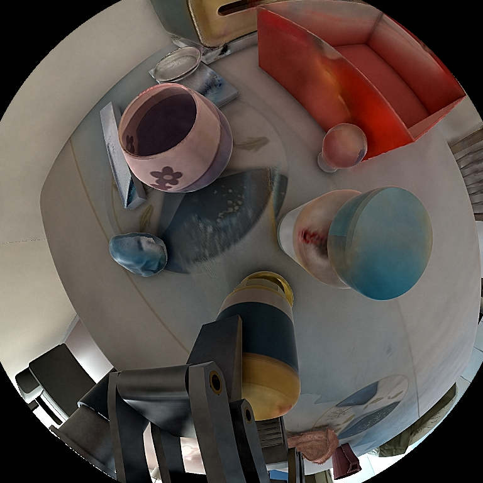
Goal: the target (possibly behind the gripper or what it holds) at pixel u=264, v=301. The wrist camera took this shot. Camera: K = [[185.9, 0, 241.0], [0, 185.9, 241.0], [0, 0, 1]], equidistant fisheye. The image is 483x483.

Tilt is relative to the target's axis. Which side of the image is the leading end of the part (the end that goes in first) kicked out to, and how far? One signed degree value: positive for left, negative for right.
-6°
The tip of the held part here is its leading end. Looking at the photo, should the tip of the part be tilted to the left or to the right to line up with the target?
To the left.
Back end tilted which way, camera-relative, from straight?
Away from the camera.
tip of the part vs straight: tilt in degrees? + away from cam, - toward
-11°
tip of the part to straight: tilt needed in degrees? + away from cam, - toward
+11°
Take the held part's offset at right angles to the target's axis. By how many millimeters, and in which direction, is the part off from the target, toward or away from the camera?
4.9 mm toward the camera
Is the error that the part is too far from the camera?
No
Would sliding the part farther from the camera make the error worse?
No
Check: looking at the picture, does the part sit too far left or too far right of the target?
Too far left
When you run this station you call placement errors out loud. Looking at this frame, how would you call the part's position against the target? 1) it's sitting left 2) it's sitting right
1
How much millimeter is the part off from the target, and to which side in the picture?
6.1 mm to the left
